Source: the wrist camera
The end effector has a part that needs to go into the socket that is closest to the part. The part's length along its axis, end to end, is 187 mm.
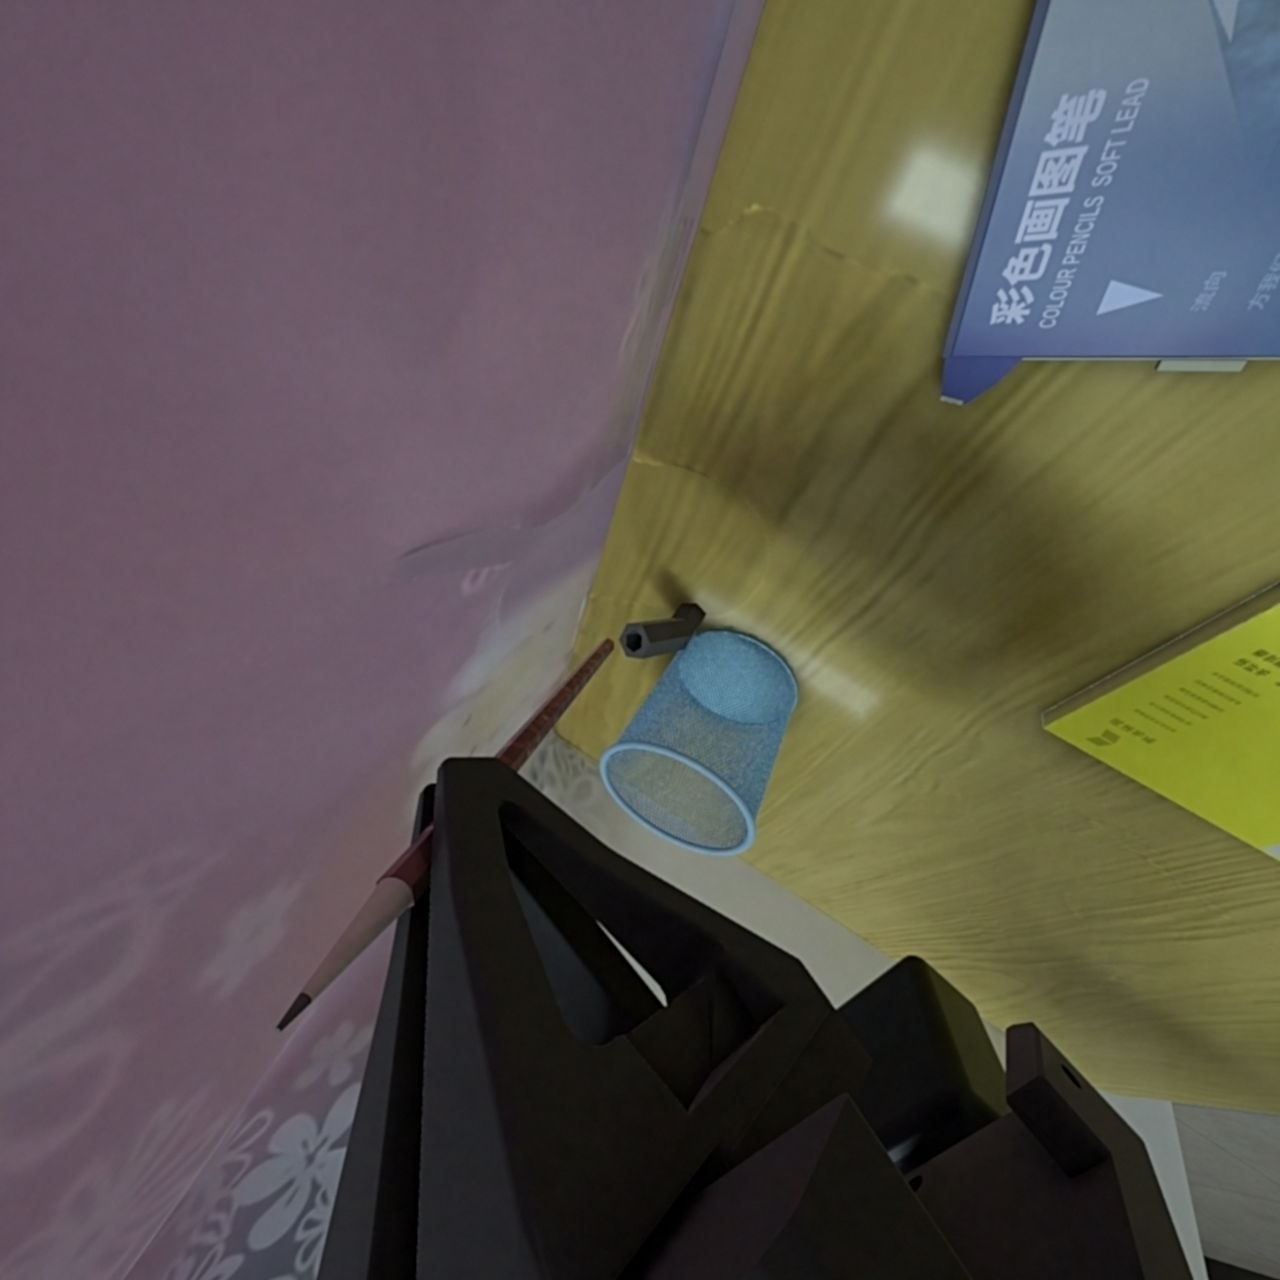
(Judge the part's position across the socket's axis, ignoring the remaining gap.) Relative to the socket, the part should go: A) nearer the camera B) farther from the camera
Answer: B
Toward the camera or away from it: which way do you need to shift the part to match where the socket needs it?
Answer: Away
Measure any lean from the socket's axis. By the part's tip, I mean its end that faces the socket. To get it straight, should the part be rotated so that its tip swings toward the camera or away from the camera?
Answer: Toward the camera
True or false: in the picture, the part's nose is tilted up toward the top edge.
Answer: True
